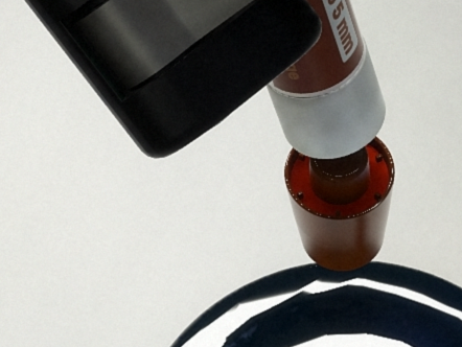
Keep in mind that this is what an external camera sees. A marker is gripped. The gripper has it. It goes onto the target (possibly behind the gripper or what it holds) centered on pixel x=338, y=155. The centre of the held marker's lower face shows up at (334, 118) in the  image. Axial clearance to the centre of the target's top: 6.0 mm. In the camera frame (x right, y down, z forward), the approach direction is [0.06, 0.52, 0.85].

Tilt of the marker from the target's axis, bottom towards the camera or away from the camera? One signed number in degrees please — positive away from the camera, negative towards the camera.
-9

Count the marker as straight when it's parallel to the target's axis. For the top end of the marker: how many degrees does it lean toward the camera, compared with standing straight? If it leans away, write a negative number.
-9°

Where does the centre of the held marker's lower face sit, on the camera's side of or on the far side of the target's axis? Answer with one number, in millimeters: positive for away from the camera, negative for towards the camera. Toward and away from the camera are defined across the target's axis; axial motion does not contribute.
3.6

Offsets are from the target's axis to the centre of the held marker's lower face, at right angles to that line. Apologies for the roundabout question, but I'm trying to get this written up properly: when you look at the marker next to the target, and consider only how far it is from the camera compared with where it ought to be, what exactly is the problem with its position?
It's too far from the camera

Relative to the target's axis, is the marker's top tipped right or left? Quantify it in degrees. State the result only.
11 deg left
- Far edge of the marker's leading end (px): (334, 79)
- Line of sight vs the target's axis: 31 deg
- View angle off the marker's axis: 42 deg
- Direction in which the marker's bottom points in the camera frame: [0.25, 0.63, 0.74]
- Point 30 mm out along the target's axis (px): (333, 58)
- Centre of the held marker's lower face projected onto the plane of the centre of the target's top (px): (335, 136)
